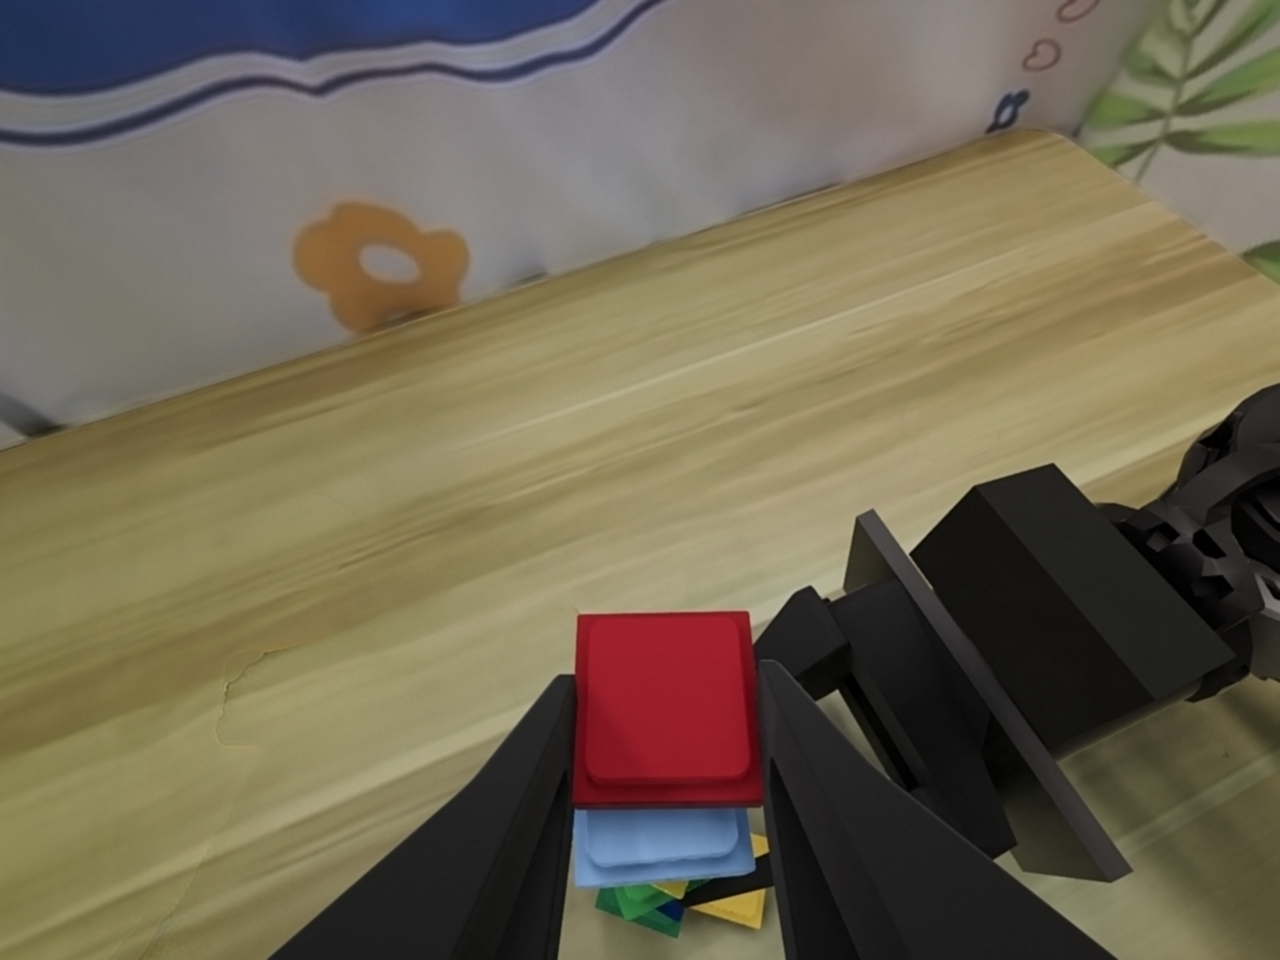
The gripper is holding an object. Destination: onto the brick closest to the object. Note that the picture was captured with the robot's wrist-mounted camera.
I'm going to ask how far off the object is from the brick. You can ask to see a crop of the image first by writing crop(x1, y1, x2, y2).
crop(400, 510, 850, 960)
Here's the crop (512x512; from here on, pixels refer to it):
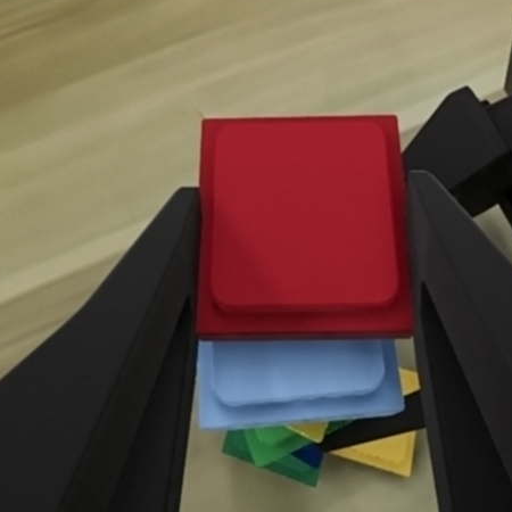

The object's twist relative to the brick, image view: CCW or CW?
CW

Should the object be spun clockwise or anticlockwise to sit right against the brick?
anticlockwise
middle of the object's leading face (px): (302, 231)
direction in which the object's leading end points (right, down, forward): [0.03, 0.54, 0.84]

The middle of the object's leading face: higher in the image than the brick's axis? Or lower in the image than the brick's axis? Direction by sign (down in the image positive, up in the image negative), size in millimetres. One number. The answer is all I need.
-9.9

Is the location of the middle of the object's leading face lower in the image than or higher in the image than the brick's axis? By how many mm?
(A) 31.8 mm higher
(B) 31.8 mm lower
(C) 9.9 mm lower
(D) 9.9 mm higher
D
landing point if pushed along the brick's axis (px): (302, 237)
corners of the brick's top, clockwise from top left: (205, 224), (363, 209), (389, 391), (210, 408)

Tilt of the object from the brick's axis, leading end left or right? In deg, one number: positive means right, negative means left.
-0.9
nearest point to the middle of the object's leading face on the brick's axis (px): (291, 297)

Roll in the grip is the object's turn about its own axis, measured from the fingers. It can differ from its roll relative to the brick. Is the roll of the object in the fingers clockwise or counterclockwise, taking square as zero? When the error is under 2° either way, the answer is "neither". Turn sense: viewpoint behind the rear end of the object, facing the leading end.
neither

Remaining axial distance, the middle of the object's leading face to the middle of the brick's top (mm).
Unclear from nearly end-on: about 2 to 16 mm. A look from the side would settle it.
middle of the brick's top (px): (291, 302)
